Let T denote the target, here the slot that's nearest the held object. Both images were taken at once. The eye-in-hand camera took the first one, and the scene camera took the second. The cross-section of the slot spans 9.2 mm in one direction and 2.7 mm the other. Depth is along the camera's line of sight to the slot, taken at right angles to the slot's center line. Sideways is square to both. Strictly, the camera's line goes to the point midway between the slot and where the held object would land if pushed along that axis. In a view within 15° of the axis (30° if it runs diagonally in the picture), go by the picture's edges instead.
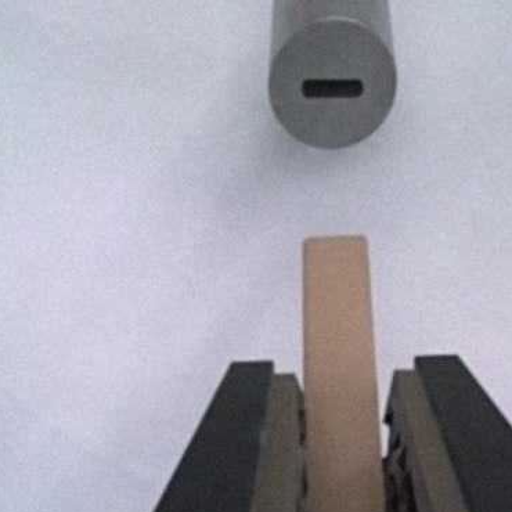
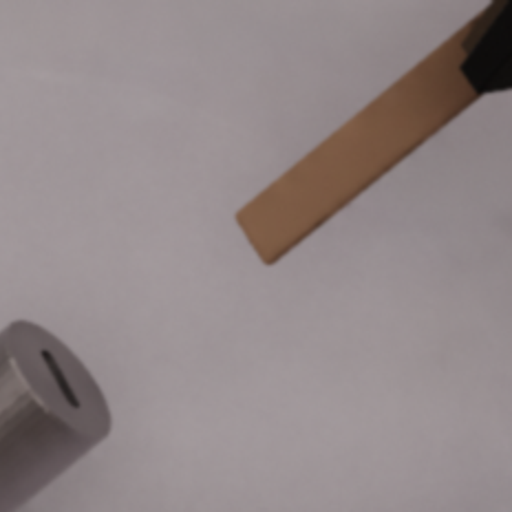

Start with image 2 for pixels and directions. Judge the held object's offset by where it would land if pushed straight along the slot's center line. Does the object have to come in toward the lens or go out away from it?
in

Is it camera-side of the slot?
No.

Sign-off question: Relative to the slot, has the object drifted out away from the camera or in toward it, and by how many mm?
Out away from the camera, 4 mm

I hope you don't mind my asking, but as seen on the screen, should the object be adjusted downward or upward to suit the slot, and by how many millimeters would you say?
Upward, 2 mm

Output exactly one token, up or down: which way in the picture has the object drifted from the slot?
down

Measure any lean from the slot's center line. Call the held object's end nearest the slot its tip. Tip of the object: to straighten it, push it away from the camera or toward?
Away
